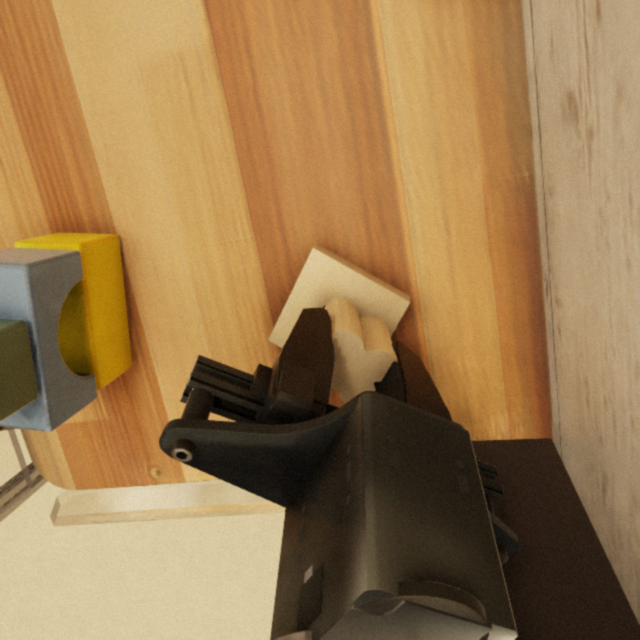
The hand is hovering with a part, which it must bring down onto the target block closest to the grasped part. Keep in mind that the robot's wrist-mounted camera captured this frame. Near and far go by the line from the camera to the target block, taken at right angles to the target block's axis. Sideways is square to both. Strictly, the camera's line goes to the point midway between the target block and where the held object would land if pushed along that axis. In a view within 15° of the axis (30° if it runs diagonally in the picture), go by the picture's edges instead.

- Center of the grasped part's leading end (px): [346, 334]
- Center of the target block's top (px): [336, 322]
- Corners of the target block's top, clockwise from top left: [312, 247], [413, 300], [359, 393], [265, 343]
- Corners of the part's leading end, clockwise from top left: [334, 292], [393, 326], [356, 374], [299, 342]
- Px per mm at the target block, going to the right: 2.5
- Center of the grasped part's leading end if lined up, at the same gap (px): [334, 326]
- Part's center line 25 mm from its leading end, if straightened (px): [336, 357]
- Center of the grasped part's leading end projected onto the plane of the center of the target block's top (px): [347, 330]
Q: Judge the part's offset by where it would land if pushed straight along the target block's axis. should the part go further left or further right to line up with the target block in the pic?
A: further left
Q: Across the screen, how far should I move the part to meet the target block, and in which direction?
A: 5.3 mm to the left
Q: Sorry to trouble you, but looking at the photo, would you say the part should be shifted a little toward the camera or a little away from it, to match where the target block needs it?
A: toward
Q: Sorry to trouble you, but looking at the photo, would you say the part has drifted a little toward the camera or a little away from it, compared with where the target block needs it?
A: away
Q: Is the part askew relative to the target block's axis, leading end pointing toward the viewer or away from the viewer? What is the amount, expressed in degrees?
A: Toward, 4.0°
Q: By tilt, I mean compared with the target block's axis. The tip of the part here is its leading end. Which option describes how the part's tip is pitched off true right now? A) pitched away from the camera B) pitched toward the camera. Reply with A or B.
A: B
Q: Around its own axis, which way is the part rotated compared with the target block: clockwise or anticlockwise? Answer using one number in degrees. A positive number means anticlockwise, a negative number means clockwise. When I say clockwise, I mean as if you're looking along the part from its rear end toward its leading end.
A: -6.8
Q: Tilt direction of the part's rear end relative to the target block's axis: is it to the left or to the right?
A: Right
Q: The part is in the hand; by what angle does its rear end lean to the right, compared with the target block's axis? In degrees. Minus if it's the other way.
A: 14.3
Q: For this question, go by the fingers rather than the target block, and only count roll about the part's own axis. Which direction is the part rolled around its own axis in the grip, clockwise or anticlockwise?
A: Clockwise
